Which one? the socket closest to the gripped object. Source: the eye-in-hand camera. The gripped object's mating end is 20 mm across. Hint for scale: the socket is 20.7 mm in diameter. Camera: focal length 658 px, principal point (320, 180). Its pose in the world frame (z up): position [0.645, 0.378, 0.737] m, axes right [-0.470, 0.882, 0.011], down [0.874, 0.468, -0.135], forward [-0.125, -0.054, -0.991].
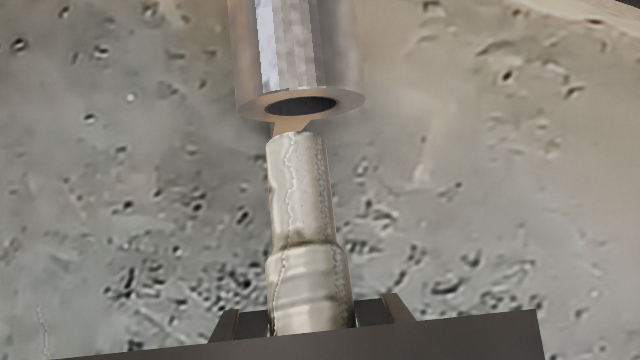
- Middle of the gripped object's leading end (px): (295, 144)
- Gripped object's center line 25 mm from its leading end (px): (303, 223)
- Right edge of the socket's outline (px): (336, 103)
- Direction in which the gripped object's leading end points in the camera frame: [-0.10, -0.91, 0.39]
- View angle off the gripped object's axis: 64 deg
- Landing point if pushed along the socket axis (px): (291, 107)

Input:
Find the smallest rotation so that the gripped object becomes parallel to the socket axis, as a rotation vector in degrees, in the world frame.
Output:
[-9, 13, 0]

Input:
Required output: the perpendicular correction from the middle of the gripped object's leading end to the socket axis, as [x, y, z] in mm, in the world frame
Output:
[-1.7, 2.5, 0.0]

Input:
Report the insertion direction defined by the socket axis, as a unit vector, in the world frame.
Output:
[-0.83, -0.56, 0.00]

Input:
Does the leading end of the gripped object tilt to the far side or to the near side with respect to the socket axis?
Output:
Far side

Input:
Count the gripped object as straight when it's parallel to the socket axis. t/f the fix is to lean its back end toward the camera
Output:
false
